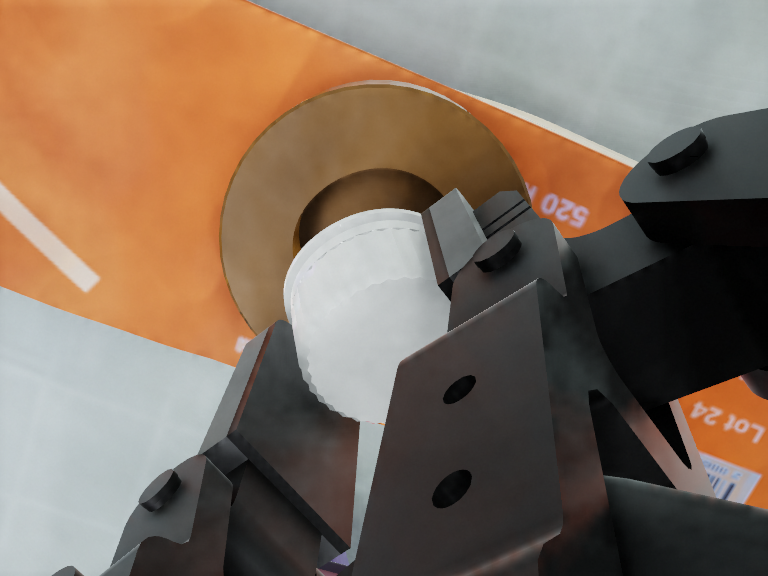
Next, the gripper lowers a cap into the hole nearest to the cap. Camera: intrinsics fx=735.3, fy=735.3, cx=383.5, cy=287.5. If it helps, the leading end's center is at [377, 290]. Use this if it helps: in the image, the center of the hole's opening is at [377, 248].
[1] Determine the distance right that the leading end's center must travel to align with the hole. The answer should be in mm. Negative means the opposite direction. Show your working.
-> Leading end at [377, 290], hole at [377, 248]
Gap along the axis ≈ 26.3 mm
Pushed straight in, it lands at [379, 249]
Its miss has a component of 2.7 px right
Scale that way ≈ 4.91 px/mm
Offset = 2.7 / 4.91 = 0.5 mm
Answer: -0.5

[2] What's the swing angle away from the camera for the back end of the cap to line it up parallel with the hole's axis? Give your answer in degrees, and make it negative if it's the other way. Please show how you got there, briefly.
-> Leading end at [377, 290]
10 mm back along its center line: [385, 321]
If it were straight, that would be at [376, 310]
The difference has a component of 11.6 px away from the camera
At about 5.97 px/mm, that's 11.6 / 5.97 = 1.9 mm
Its back end leans asin(1.9 / 10) = 11° that way, so its leading end points towards the camera
Answer: -11

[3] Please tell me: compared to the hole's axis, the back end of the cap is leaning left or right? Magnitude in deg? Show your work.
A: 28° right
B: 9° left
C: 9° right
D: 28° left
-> Leading end at [377, 290]
10 mm back along its center line: [385, 321]
If it were straight, that would be at [376, 310]
The difference has a component of 9.6 px right
At about 6.36 px/mm, that's 9.6 / 6.36 = 1.5 mm
Its back end leans asin(1.5 / 10) = 9° that way, so its leading end points left
Answer: C

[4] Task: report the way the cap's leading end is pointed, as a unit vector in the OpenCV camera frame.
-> [-0.13, -0.49, 0.86]
